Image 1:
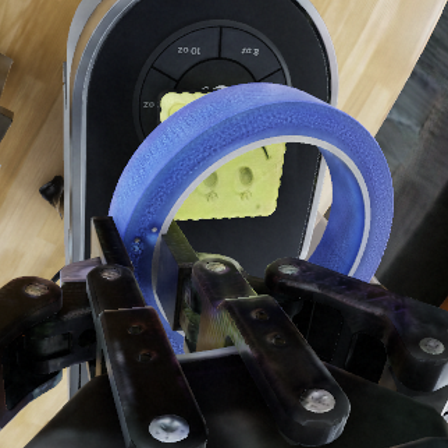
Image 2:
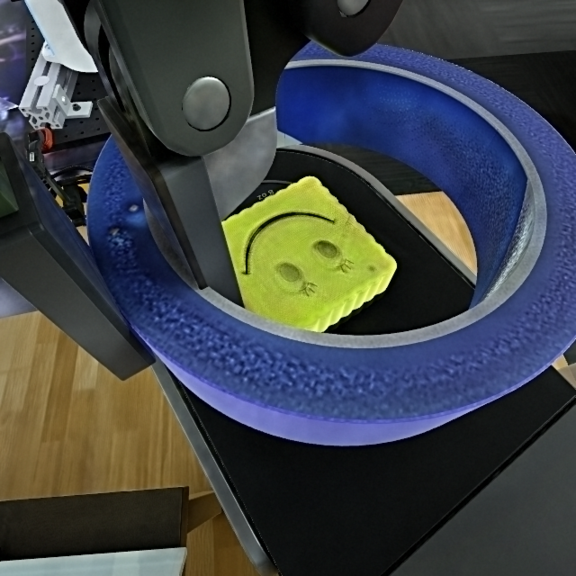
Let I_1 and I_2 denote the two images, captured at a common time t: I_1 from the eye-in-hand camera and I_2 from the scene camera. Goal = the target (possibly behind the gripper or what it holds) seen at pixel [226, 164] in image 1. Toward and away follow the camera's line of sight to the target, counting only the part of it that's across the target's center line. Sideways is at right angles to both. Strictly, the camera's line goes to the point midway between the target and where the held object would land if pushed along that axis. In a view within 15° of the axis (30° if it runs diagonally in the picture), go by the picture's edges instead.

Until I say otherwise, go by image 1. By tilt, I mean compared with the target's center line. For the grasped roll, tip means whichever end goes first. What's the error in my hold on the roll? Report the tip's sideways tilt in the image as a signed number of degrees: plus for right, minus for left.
-4°
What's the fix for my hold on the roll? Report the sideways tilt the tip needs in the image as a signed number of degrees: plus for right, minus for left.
4°
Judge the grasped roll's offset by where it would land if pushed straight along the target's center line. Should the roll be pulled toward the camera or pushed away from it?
pulled
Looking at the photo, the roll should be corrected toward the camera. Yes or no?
Yes
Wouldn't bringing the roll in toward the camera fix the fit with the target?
Yes
